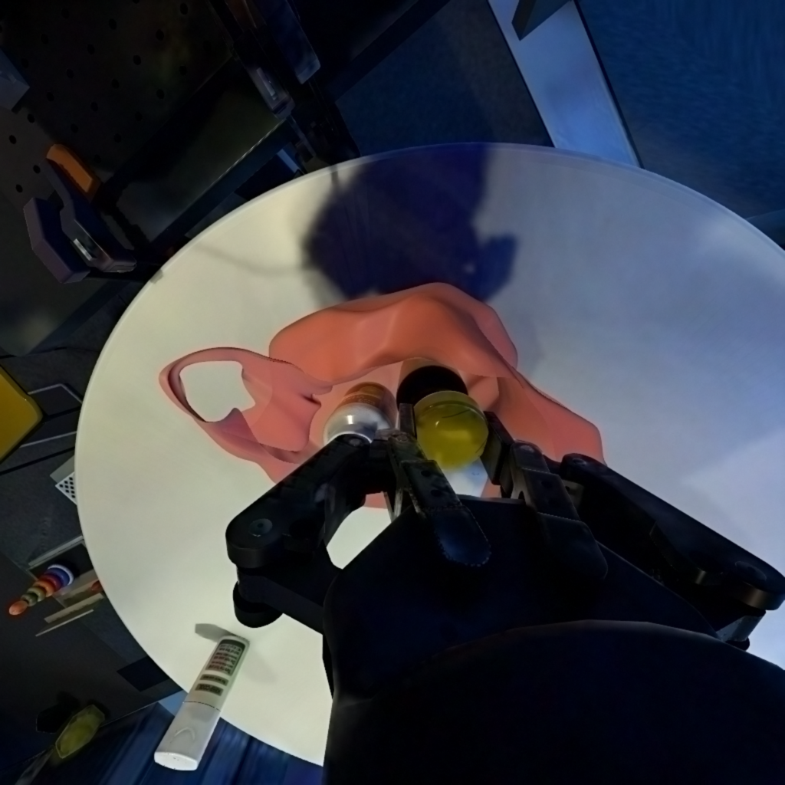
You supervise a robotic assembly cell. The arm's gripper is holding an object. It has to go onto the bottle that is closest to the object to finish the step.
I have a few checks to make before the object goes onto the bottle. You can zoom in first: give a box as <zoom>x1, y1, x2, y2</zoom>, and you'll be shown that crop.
<zoom>380, 350, 510, 480</zoom>
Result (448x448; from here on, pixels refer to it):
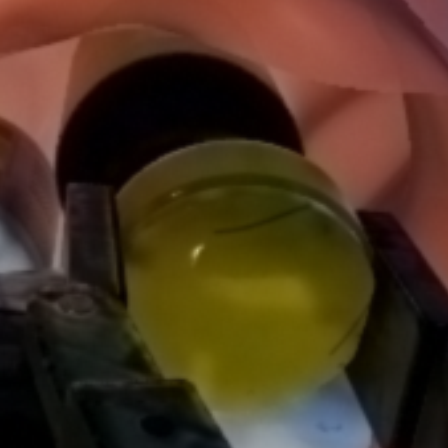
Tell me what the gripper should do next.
Tilt the object's rear end 11 deg closer to the camera, pivoting on its leading end. Move the object 5.4 mm left and 3.9 mm farther from the camera. Then guide it straight on.
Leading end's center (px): (225, 253)
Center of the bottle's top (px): (186, 225)
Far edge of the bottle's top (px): (202, 305)
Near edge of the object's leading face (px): (205, 142)
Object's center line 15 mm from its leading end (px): (238, 313)
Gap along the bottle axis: 22.8 mm
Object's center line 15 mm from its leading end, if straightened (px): (235, 297)
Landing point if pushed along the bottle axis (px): (213, 199)
